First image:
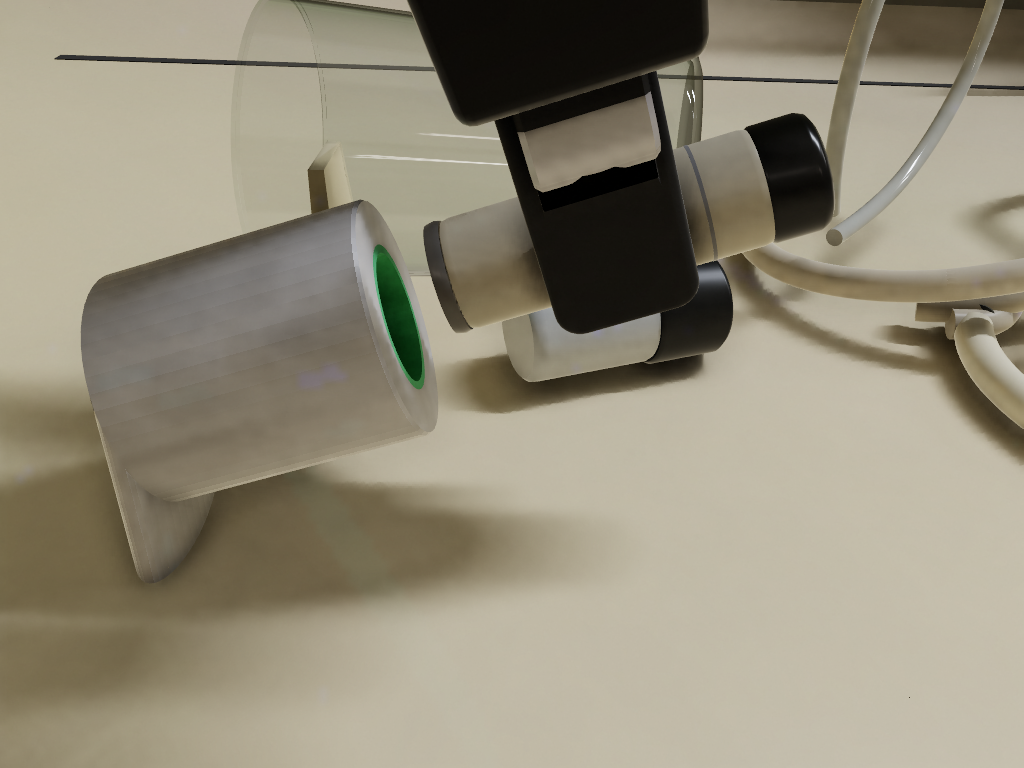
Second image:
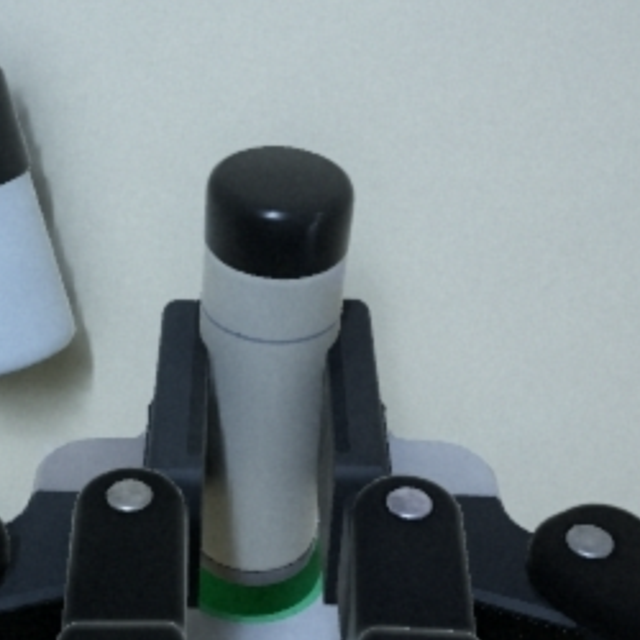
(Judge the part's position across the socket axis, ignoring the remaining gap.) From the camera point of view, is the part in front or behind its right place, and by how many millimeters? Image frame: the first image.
In front, 2 mm

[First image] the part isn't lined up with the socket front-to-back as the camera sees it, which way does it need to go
back, away from the camera

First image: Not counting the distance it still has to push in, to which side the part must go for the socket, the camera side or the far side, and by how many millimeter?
To the far side, 2 mm.

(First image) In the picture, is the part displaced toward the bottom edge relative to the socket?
No

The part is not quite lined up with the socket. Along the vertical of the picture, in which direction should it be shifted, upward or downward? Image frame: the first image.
Downward

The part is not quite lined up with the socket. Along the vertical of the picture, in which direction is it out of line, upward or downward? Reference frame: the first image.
Upward
